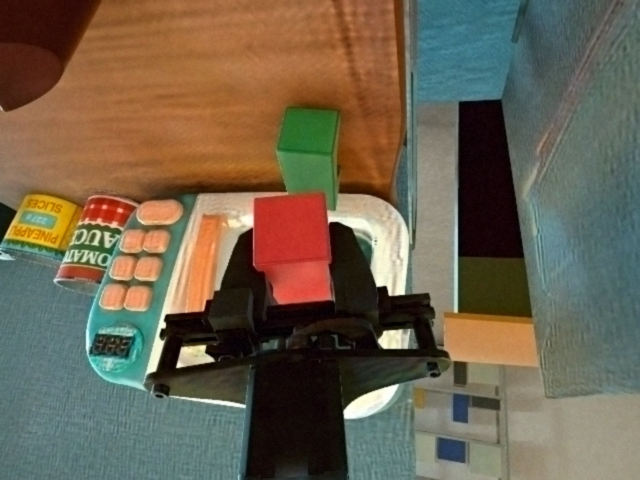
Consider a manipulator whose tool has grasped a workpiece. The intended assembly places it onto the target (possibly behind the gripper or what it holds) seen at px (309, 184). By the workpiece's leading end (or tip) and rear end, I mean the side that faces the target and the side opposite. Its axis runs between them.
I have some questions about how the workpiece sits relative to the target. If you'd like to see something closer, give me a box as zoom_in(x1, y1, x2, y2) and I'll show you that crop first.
zoom_in(130, 0, 460, 330)
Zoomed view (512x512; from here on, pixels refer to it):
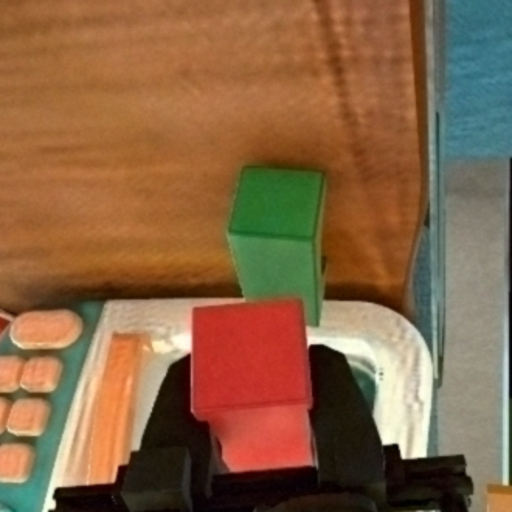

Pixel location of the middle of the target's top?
(277, 286)

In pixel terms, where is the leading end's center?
(259, 350)

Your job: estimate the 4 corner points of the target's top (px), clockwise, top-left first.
(224, 232), (315, 240), (320, 329), (249, 321)

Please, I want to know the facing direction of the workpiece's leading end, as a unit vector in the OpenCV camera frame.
[-0.07, -0.91, 0.40]

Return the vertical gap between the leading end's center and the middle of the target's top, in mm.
39 mm

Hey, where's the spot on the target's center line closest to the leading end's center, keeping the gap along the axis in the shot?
(260, 381)

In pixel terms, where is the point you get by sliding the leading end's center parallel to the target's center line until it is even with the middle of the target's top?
(278, 246)

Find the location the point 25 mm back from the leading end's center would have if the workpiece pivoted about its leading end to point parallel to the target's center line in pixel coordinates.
(245, 426)

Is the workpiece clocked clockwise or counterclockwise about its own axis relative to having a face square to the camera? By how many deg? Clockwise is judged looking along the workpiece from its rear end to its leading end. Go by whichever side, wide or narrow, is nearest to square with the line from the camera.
Counterclockwise, 5°

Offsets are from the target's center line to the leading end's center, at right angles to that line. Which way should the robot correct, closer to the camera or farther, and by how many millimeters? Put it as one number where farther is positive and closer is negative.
+25 mm

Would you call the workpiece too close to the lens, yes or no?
Yes

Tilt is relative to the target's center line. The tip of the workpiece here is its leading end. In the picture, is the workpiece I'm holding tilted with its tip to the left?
Yes
